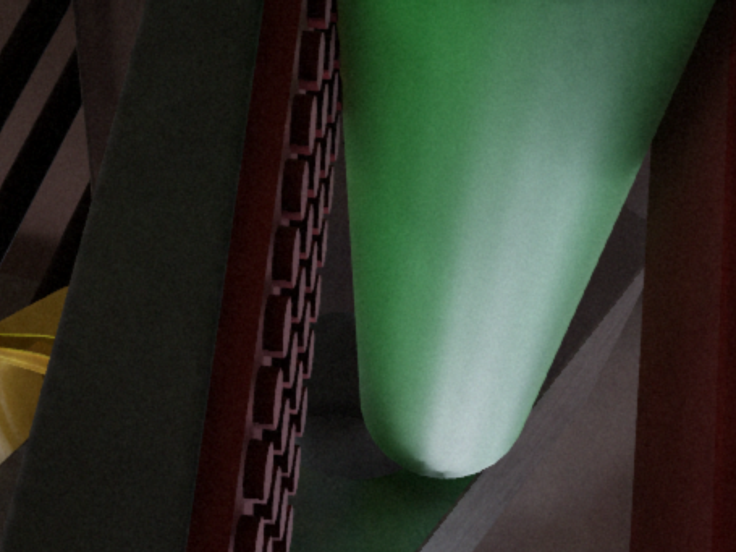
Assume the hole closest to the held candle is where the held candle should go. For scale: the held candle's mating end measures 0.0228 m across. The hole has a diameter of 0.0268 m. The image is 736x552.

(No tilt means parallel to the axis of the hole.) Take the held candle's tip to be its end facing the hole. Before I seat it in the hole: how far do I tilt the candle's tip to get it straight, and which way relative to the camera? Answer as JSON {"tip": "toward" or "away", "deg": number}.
{"tip": "toward", "deg": 17}
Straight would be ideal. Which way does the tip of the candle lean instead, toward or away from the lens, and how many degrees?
Away from the lens, 17°
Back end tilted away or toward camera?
toward
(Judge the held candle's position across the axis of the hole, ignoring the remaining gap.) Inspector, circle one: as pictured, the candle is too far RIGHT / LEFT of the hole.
Right
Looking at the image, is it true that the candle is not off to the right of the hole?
No
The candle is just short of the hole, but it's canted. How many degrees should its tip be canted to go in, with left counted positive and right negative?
+3°
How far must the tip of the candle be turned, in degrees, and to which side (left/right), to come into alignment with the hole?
3 degrees, left
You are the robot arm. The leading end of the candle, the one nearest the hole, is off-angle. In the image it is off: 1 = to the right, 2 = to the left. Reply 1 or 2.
1
